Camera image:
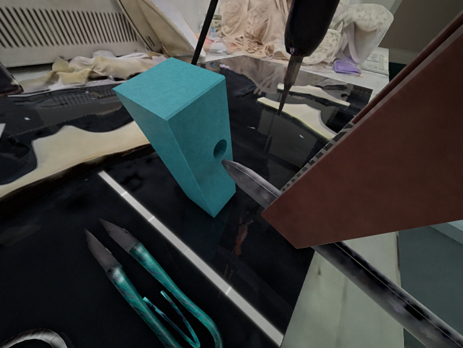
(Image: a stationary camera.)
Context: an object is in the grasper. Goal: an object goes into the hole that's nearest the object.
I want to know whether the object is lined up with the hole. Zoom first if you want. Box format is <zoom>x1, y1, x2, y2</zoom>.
<zoom>180, 120, 280, 220</zoom>
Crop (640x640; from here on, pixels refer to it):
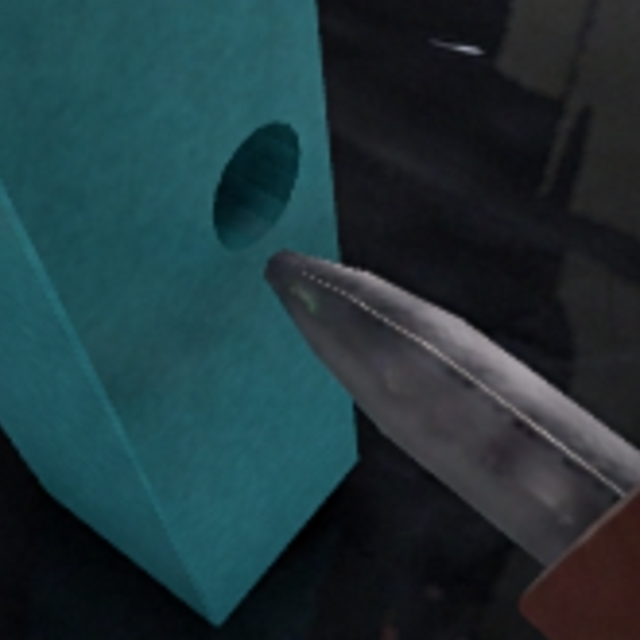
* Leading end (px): (267, 257)
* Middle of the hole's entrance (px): (257, 187)
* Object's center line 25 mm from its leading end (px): (511, 453)
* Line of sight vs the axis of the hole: 60.4°
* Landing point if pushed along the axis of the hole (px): (251, 248)
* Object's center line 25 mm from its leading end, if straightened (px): (532, 418)
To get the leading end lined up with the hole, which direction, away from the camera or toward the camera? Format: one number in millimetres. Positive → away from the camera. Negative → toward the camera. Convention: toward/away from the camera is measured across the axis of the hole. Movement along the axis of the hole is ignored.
-4.1
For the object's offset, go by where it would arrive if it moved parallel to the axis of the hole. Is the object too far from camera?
Yes
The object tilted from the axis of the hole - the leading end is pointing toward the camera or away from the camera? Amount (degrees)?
Toward, 2.7°
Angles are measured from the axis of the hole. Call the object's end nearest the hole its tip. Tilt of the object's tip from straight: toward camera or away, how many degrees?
Toward, 2.7°
